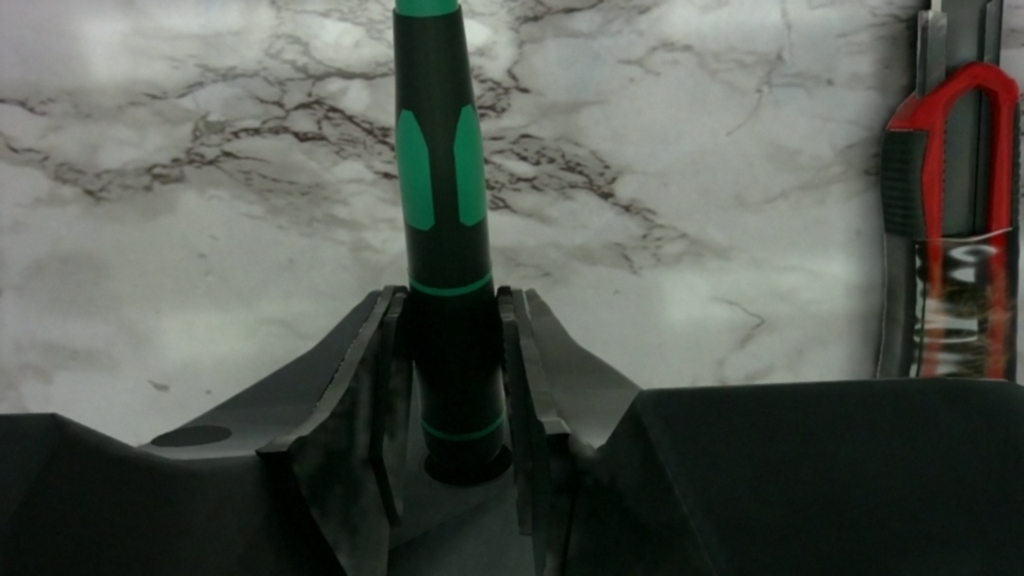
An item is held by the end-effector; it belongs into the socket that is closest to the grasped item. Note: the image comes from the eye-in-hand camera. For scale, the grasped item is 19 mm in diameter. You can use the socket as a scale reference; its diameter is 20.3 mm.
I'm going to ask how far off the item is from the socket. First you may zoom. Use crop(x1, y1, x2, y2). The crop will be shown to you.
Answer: crop(260, 136, 700, 576)
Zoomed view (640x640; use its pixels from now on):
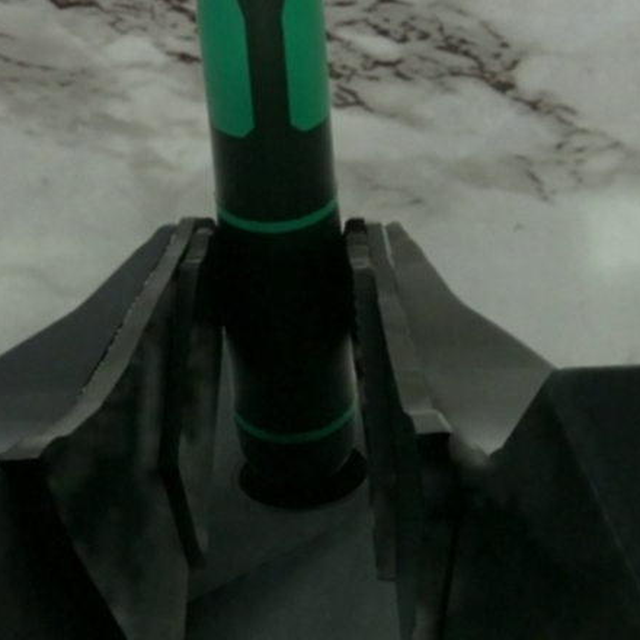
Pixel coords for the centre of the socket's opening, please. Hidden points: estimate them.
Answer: x=303, y=471
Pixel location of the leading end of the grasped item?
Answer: x=299, y=449
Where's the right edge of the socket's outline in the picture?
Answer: x=367, y=464
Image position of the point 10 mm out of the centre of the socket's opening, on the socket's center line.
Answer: x=298, y=414
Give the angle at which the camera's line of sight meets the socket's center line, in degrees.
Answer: 59°
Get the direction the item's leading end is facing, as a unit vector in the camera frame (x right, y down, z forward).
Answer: [0.03, 0.82, 0.57]
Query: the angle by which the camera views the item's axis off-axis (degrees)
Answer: 43°
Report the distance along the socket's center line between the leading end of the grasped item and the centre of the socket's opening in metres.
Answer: 0.0022 m
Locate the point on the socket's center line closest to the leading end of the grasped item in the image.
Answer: x=302, y=459
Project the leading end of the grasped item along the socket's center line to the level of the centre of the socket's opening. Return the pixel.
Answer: x=300, y=461
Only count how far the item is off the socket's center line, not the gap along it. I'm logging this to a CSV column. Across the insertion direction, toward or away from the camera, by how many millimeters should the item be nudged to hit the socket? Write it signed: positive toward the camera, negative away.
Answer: 3.1
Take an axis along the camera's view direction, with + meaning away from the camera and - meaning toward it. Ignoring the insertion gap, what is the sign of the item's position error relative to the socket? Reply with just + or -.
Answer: +
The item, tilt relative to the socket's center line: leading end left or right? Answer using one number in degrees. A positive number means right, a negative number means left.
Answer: 0
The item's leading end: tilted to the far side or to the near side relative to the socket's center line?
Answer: Far side
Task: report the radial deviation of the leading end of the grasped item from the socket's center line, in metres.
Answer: 0.0031 m
